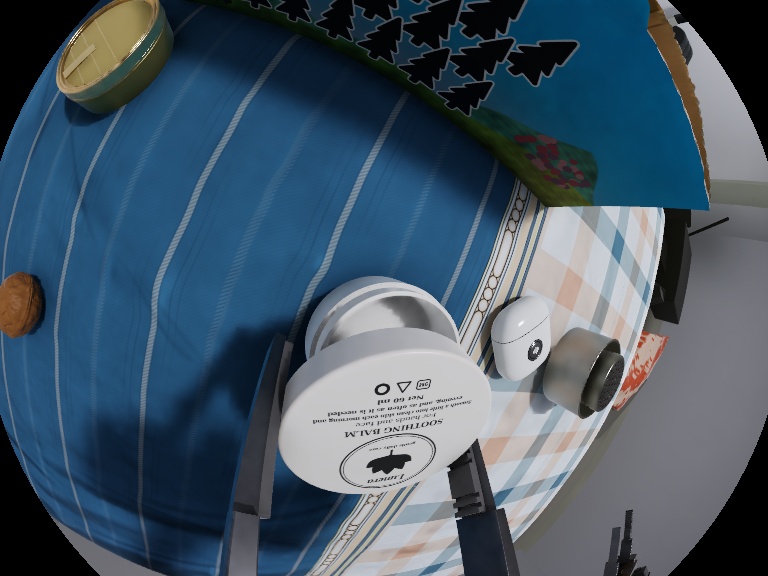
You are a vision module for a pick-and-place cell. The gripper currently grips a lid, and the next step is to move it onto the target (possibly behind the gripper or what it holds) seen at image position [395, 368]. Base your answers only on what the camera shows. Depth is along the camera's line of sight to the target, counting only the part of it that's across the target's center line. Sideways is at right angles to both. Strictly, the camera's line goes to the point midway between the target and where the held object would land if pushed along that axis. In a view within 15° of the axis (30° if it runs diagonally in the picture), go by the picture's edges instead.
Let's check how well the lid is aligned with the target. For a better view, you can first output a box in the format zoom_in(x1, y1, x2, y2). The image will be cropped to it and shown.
zoom_in(140, 170, 530, 560)
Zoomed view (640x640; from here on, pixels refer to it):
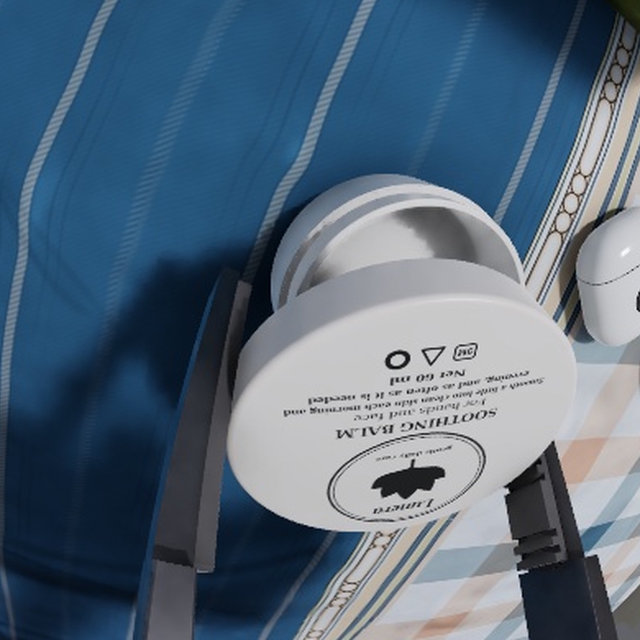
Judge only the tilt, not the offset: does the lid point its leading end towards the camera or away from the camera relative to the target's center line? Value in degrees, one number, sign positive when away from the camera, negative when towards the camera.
-7
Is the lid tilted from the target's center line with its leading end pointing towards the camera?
Yes
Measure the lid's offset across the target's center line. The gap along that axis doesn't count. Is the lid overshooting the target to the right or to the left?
left
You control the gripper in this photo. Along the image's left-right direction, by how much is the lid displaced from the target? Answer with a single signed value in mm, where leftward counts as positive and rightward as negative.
+14.2 mm
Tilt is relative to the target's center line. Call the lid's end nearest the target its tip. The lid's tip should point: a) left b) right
a
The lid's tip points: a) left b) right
b
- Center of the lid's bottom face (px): (399, 403)
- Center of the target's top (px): (419, 325)
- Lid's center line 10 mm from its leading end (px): (412, 439)
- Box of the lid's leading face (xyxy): [228, 257, 550, 493]
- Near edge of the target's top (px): (350, 223)
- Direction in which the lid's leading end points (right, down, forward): [-0.25, -0.35, 0.90]
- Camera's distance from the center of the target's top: 11.6 cm
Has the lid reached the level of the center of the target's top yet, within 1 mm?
No
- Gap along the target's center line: 22.1 mm
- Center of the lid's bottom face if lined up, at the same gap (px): (458, 368)
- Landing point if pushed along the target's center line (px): (369, 354)
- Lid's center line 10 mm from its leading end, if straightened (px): (417, 431)
